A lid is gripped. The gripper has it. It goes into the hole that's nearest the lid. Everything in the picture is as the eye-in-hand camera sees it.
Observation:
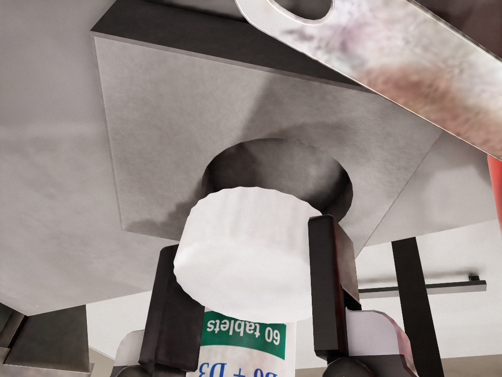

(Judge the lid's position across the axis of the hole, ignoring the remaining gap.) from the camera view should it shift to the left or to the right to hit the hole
to the right
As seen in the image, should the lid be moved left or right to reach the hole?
Right
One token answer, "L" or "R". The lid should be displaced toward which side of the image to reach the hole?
R
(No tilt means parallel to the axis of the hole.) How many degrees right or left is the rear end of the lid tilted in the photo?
3° left.
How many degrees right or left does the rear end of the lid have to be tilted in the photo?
3° right.
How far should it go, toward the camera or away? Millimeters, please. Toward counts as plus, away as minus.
+8.8 mm
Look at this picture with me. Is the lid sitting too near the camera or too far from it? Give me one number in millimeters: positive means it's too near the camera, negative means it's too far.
-8.8 mm
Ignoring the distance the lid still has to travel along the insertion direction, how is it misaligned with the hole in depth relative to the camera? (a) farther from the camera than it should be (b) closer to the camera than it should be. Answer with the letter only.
a
